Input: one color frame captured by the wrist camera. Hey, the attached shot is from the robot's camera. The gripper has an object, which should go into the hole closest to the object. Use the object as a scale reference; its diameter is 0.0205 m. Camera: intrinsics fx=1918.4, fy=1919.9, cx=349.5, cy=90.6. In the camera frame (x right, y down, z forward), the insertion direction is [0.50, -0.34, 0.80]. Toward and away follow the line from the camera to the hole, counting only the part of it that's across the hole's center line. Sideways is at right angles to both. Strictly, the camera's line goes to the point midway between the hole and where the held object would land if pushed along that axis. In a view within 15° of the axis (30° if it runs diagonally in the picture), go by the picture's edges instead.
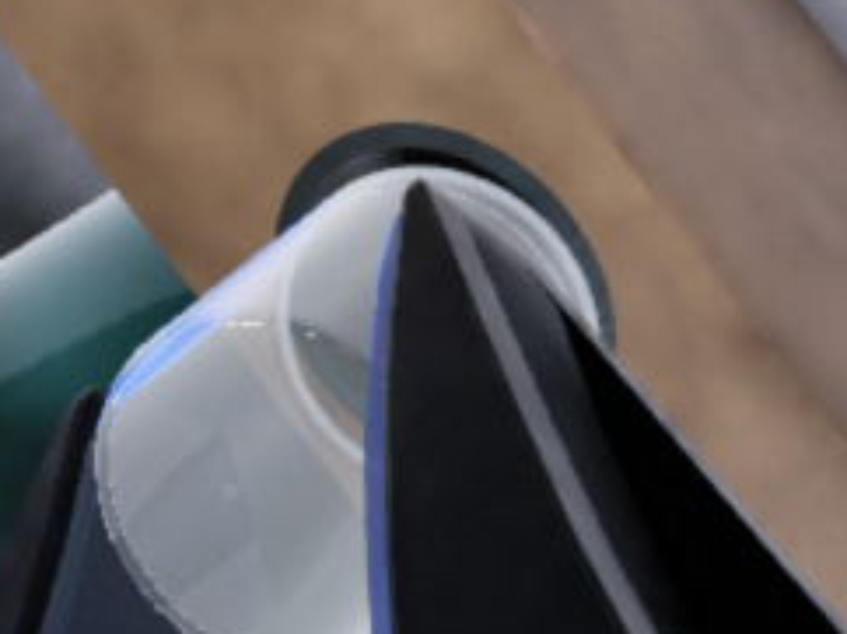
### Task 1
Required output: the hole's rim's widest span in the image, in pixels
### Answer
333 px

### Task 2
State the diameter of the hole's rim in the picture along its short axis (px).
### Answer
257 px

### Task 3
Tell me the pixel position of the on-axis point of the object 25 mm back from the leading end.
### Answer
[263, 499]

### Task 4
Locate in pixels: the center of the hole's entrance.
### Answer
[437, 301]

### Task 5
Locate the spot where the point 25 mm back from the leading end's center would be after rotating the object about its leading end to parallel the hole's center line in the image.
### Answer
[204, 551]

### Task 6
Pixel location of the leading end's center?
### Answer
[434, 331]

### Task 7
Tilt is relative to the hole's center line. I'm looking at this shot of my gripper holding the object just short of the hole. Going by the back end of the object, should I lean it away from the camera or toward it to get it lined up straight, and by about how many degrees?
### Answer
Away from the camera, 12°

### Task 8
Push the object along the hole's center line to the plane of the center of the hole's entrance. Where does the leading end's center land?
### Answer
[494, 274]

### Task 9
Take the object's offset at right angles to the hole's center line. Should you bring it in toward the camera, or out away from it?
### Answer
Out away from it

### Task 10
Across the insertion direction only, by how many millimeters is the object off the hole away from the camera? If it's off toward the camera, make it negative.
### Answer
-5.0 mm
